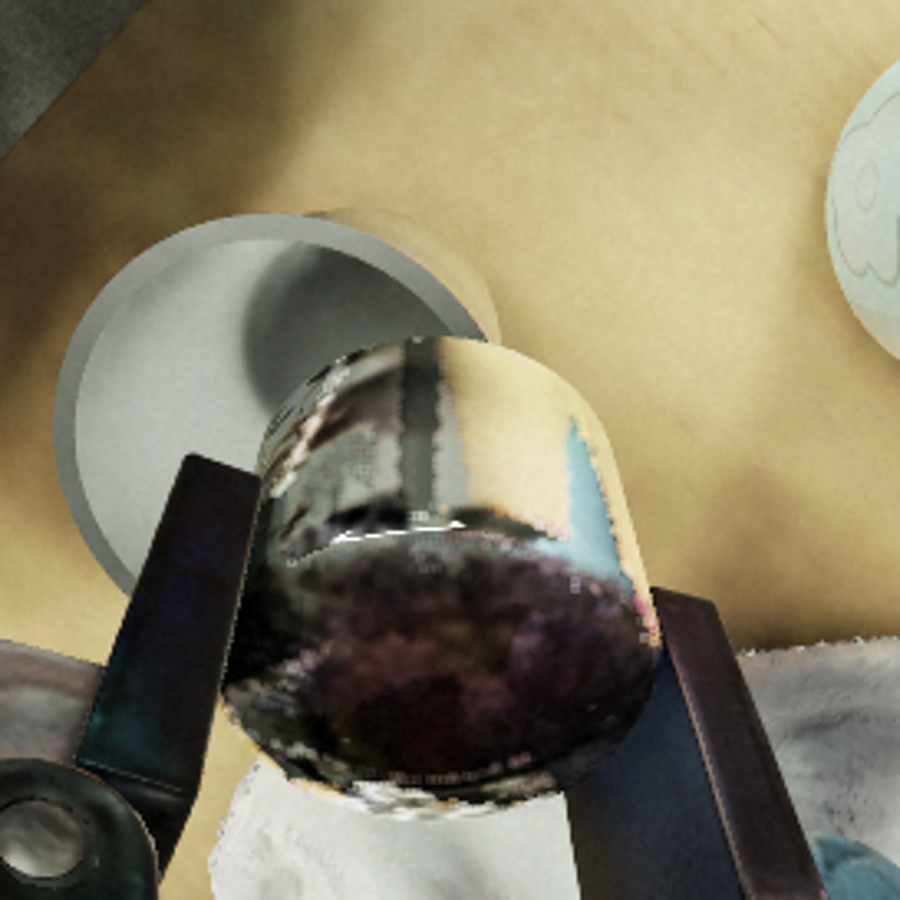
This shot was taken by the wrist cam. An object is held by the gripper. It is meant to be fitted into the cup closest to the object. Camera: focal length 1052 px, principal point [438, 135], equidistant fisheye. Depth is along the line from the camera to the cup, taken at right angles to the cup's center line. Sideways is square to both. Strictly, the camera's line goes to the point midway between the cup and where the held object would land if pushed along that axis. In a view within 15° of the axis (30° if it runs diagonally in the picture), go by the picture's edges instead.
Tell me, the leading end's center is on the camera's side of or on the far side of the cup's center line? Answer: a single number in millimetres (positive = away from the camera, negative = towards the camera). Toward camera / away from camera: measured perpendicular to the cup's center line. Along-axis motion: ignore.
-8.9
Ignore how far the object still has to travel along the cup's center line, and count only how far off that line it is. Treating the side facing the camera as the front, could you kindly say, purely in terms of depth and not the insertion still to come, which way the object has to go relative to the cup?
Toward the back
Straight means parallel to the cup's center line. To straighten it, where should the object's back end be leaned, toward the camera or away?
It should be leaned toward the camera.
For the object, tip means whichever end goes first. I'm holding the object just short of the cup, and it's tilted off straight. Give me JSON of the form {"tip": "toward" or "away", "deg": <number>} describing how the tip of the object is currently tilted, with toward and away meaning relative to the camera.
{"tip": "toward", "deg": 14}
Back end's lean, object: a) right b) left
a
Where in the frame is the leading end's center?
[435, 492]
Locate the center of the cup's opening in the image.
[276, 453]
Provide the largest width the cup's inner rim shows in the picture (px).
428
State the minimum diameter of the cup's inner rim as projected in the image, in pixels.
391
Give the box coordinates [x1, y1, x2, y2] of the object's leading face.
[257, 333, 615, 624]
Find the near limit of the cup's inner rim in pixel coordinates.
[369, 262]
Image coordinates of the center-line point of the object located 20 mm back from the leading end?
[433, 618]
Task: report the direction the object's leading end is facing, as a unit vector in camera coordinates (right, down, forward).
[0.00, -0.27, 0.96]
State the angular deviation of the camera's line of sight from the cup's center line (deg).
20
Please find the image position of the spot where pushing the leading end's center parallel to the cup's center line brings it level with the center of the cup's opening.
[443, 456]
